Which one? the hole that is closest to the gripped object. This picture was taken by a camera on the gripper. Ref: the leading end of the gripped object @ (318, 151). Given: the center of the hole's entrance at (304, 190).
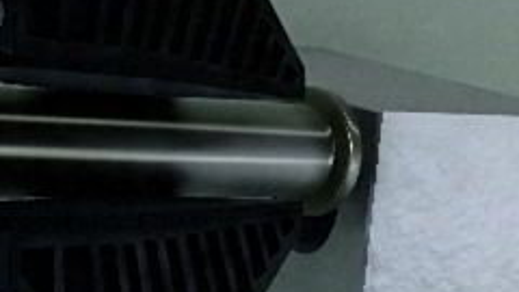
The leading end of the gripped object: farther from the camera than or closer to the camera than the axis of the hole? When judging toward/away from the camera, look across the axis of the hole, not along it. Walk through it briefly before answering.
Leading end at (318, 151), hole at (304, 190)
Gap along the axis ≈ 4.8 mm
Pushed straight in, it lands at (348, 151)
Its miss has a component of 43.3 px closer to the camera
Scale that way ≈ 3.5 px/mm
Offset = 43.3 / 3.5 = 12.4 mm
Answer: Closer
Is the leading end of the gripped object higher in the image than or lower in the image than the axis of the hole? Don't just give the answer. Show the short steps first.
Leading end at (318, 151), hole at (304, 190)
Gap along the axis ≈ 4.8 mm
Pushed straight in, it lands at (348, 151)
Its miss has a component of 38.7 px up in the image
Scale that way ≈ 6.58 px/mm
Offset = 38.7 / 6.58 = 5.9 mm
Answer: Higher
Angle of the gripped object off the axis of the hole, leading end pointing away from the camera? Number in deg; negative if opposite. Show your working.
Leading end at (318, 151)
30 mm back along its center line: (135, 146)
If it were straight, that would be at (112, 148)
The difference has a component of 19.2 px closer to the camera
At about 3.38 px/mm, that's 19.2 / 3.38 = 5.7 mm
Its back end leans asin(5.7 / 30) = 11° that way, so its leading end points farther from the camera
Answer: +11
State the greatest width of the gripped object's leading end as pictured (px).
128 px
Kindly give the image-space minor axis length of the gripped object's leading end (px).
88 px
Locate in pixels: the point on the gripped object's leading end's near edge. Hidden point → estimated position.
(364, 150)
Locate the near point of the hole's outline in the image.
(339, 190)
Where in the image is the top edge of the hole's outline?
(304, 126)
